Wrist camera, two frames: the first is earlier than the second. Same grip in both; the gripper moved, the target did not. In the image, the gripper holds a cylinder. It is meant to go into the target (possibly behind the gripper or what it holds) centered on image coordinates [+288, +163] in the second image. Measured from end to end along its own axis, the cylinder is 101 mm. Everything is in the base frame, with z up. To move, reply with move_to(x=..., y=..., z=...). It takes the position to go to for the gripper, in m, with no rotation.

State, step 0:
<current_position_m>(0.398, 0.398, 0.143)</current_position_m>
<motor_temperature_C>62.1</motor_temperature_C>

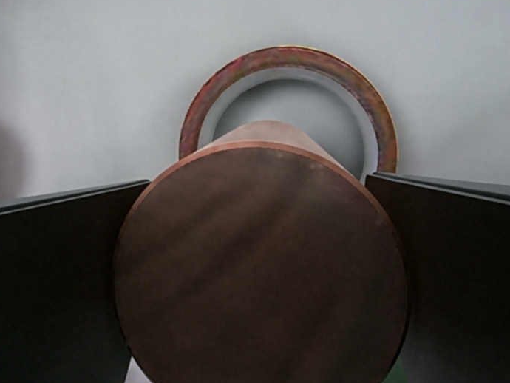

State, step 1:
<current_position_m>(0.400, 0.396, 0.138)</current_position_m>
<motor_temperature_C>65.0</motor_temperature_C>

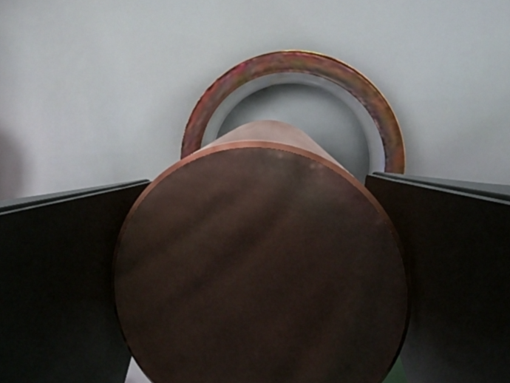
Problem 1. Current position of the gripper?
(0.400, 0.396, 0.138)
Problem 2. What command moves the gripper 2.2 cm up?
move_to(x=0.400, y=0.396, z=0.160)
